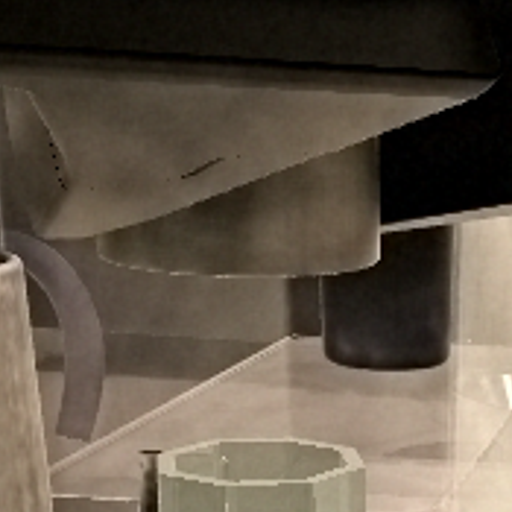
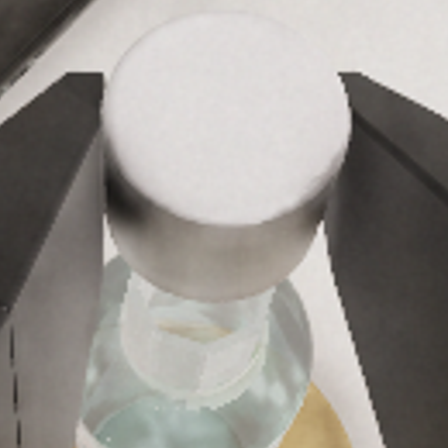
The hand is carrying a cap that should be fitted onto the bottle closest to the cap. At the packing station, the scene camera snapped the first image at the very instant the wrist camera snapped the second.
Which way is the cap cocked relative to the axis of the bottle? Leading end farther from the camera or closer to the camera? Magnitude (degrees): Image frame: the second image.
1.4° farther
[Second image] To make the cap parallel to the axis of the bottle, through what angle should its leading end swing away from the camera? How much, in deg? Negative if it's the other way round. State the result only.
-1.4
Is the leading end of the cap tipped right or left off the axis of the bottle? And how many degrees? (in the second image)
0.4° right
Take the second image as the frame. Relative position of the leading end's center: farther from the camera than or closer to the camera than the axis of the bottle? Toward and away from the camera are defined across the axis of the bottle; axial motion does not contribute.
farther
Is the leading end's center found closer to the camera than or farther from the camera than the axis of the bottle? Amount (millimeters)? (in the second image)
3.0 mm farther
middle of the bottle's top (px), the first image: (261, 460)
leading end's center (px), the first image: (241, 257)
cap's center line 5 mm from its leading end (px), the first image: (240, 197)
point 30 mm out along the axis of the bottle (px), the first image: (253, 102)
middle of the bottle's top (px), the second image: (202, 285)
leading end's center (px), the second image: (213, 202)
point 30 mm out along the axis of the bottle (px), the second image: (222, 174)
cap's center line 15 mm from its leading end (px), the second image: (222, 138)
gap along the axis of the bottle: 17.1 mm
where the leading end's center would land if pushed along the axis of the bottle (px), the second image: (202, 261)
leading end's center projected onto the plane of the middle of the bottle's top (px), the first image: (246, 452)
